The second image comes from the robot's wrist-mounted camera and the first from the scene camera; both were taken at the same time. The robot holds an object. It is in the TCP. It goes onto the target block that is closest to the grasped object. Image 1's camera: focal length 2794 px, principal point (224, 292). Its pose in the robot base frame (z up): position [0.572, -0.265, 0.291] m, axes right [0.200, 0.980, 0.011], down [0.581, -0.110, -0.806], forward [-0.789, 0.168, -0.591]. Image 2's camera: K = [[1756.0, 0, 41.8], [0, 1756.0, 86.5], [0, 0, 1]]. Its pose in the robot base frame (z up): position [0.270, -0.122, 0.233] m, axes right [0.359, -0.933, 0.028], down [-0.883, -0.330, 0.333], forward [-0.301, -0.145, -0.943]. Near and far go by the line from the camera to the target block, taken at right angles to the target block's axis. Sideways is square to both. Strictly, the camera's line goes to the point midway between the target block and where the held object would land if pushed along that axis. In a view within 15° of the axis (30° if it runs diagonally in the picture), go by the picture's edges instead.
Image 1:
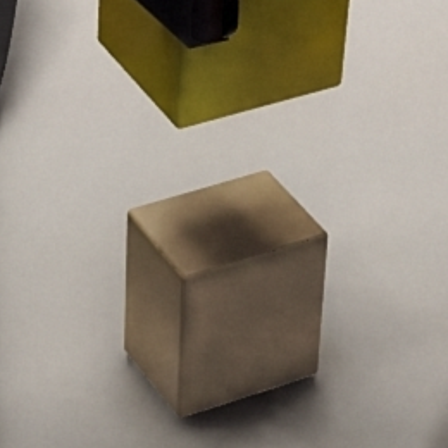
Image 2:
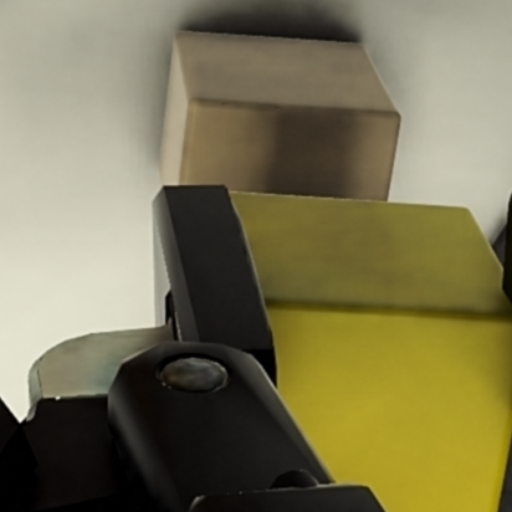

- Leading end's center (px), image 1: (218, 64)
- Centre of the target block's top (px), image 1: (227, 220)
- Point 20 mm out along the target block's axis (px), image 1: (228, 117)
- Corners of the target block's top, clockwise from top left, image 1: (123, 207), (267, 166), (332, 232), (184, 277)
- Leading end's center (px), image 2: (319, 316)
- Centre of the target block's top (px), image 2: (285, 188)
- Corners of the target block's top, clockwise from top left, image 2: (187, 99), (404, 114), (379, 274), (169, 260)
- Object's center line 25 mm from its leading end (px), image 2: (363, 428)
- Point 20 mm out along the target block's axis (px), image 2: (313, 255)
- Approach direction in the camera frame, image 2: [-0.03, -0.33, 0.94]
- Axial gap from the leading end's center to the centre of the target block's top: 27.8 mm
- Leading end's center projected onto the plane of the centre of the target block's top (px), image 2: (280, 216)
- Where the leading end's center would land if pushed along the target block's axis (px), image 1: (216, 208)
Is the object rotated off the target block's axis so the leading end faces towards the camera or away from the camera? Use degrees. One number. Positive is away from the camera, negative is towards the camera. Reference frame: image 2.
1
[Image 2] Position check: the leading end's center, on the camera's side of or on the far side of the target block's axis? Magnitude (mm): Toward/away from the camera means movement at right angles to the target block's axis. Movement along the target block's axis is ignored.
Far side, 3.4 mm
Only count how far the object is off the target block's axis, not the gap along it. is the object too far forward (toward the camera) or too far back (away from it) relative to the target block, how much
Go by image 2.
too far back, 3.4 mm
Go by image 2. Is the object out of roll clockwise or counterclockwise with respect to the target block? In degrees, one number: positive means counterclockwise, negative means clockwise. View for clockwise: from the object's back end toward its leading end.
0
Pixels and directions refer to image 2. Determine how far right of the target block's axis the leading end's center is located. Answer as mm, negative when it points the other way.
-1.9
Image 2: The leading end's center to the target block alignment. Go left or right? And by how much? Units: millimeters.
Right, 1.9 mm
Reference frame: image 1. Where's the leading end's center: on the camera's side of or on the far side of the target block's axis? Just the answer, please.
Far side
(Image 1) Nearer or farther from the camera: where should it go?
nearer
